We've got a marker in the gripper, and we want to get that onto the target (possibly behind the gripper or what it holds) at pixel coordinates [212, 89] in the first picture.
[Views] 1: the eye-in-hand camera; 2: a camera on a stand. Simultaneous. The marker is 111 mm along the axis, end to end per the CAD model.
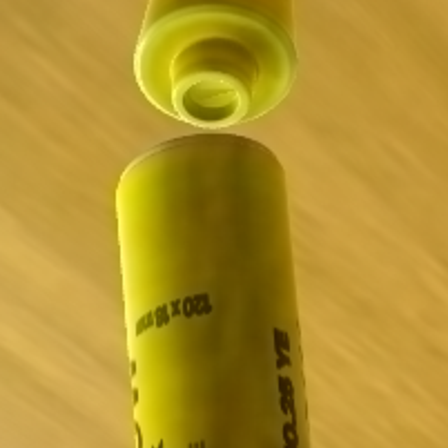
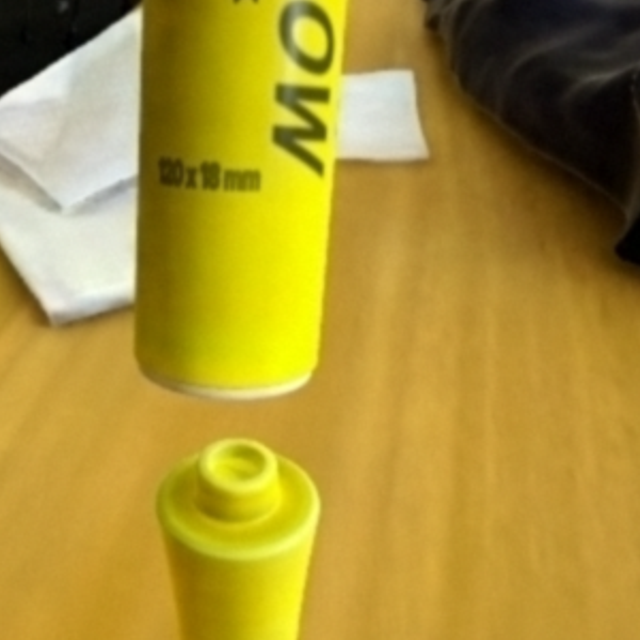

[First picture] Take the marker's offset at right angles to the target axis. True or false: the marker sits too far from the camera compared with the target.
False
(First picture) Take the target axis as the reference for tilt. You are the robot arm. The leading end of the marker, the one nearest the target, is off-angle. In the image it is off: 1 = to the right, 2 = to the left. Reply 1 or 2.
2
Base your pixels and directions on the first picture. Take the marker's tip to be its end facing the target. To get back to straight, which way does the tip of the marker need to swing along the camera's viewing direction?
Away from the camera
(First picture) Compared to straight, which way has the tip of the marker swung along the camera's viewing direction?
Toward the camera
